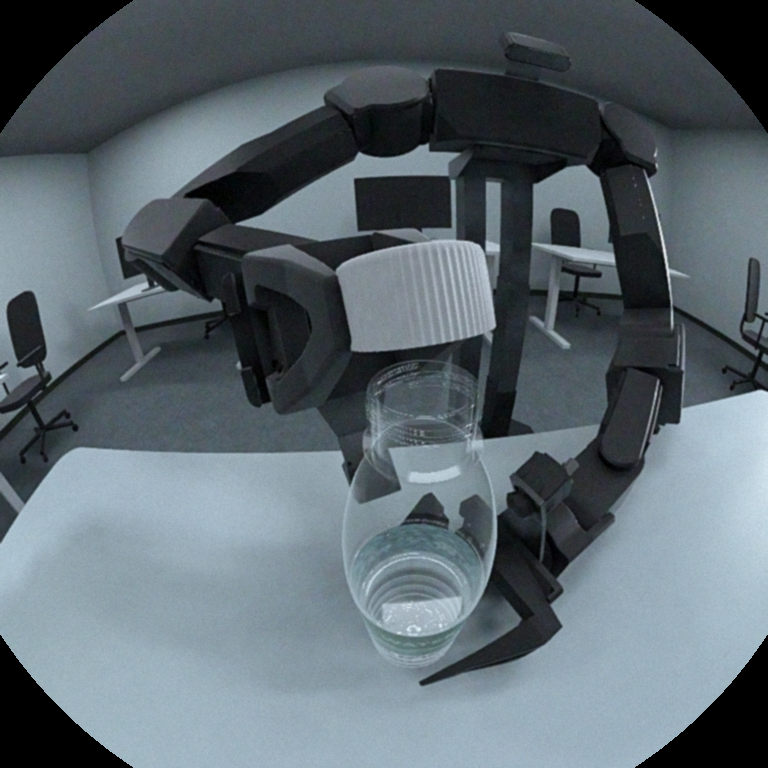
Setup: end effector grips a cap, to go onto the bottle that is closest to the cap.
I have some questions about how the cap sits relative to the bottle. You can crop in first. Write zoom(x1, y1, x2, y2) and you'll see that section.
zoom(210, 150, 510, 450)
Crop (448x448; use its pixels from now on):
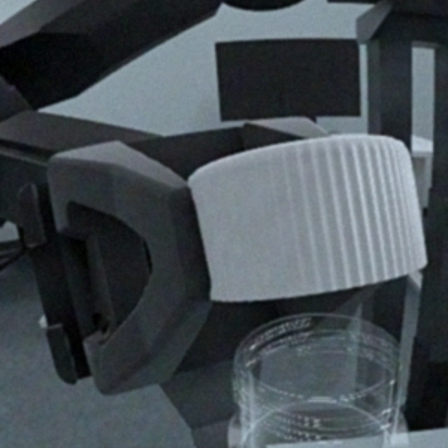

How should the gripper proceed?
Tilt the cap's top 9 deg right and 15 deg to the near side, pivoting on its lower end. Shift the cap 0.7 mm right and 2.1 mm to the far side. Then slide it straight on.

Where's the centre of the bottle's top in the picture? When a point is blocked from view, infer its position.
(320, 351)

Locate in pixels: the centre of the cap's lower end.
(315, 275)

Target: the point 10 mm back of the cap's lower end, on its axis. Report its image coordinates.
(304, 205)

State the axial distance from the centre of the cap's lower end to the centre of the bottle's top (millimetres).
13.9

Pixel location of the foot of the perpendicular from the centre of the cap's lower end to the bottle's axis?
(320, 269)

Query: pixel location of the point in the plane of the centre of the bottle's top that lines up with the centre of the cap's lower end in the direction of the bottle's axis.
(315, 358)
